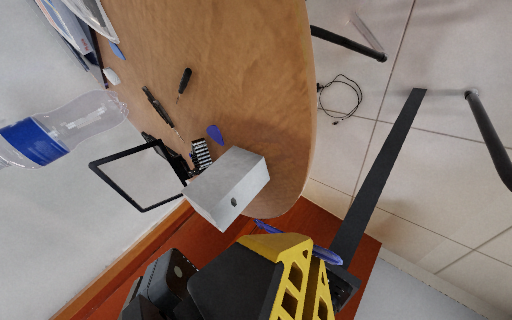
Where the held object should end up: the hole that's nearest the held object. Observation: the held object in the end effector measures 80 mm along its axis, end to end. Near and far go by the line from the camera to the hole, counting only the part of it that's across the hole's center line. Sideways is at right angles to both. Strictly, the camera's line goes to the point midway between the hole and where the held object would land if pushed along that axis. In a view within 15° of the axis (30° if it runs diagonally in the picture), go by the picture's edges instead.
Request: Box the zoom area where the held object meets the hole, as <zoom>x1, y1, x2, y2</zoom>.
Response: <zoom>210, 170, 310, 270</zoom>
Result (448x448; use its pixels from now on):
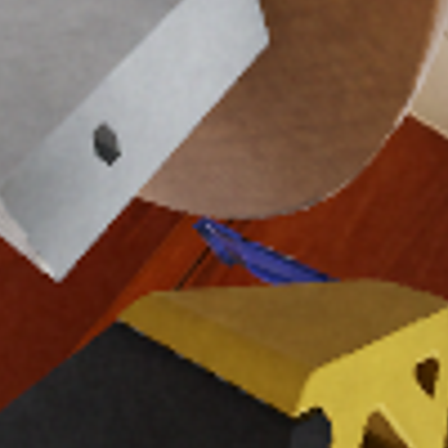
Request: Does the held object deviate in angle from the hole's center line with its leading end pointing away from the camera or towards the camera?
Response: Away
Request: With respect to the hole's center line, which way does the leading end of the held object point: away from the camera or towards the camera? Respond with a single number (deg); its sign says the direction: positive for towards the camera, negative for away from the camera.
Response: -27
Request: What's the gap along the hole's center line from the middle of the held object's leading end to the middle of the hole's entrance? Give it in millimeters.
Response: 33.9 mm
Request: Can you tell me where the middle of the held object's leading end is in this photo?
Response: (213, 240)
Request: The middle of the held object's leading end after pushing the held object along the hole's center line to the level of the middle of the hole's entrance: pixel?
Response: (96, 163)
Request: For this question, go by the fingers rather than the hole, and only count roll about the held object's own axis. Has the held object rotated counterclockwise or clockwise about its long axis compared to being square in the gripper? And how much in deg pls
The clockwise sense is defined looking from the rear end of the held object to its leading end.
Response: Hard to tell from this view: probably between 26 degrees clockwise and 9 degrees counterclockwise. I'd look again from closer, or from another side.
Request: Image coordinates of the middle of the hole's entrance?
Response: (106, 144)
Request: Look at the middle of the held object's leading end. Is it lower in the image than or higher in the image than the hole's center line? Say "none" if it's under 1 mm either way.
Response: Lower
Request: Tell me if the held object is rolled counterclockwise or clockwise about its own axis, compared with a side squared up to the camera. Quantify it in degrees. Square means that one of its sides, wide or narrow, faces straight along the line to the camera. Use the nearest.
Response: Hard to tell from this view: somewhere between 37 degrees clockwise and 3 degrees clockwise. A closer look or another angle would help.
